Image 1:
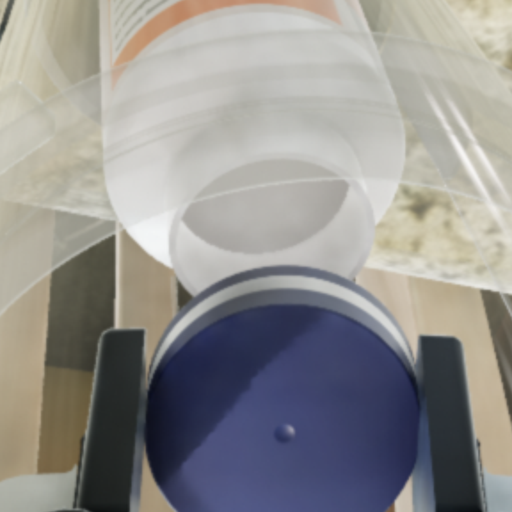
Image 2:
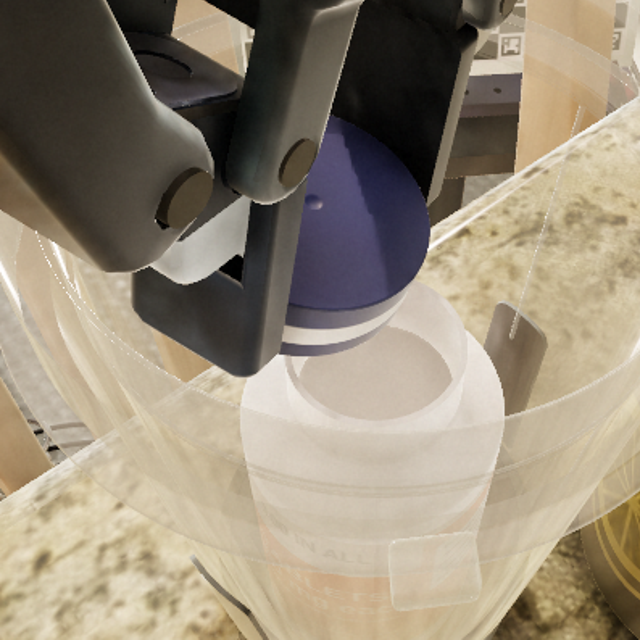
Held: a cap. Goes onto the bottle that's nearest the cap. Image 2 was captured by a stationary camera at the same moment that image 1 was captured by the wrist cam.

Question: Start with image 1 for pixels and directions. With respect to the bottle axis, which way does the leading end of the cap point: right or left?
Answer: Right
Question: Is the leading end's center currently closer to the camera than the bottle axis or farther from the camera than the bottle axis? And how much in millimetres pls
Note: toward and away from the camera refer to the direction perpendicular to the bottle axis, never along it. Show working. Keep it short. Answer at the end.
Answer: Image 1: leading end at [283, 389], bottle at [273, 238]
Image 2: leading end at [291, 249], bottle at [377, 345]
Let g be the gap along the axis, d the offset away from image 1's camera, and s the offset to the right in image 1
s ≈ -2.8 mm
In image 1 it looks 22.3 mm out along the axis: 0.61 g + 0.79 d + 0.01 s = 22.3
In image 2 it looks -14.5 mm across the axis (right is positive): -0.93 d - 0.37 s = -14.5
Solving: g = 15.0 mm, d = 16.7 mm
Answer: Farther, 16.7 mm
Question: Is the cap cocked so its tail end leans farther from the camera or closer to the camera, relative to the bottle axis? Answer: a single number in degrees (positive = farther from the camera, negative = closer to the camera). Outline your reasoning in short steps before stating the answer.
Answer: If it were straight, the cap would be seen about 44° from end-on
It's seen about 27° from end-on
Its tail end leans 44 - 27 = 17° closer to the camera, so its leading end points farther from the camera
Answer: -17
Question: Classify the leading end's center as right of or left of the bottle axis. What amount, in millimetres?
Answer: Left, 2.8 mm
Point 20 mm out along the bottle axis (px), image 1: [290, 325]
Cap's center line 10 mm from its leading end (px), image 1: [284, 421]
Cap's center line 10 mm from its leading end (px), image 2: [307, 214]
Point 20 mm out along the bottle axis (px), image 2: [379, 275]
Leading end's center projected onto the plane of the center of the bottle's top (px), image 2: [295, 302]
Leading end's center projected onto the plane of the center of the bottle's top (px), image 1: [271, 324]
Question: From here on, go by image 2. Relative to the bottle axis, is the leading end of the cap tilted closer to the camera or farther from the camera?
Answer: Farther
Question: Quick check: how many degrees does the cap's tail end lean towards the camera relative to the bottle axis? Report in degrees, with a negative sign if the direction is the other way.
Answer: 5
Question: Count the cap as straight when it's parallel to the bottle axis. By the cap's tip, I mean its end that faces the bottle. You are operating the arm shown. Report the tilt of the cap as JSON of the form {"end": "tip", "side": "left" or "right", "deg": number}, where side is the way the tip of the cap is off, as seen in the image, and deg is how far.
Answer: {"end": "tip", "side": "left", "deg": 18}
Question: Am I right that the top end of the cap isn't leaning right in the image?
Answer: No
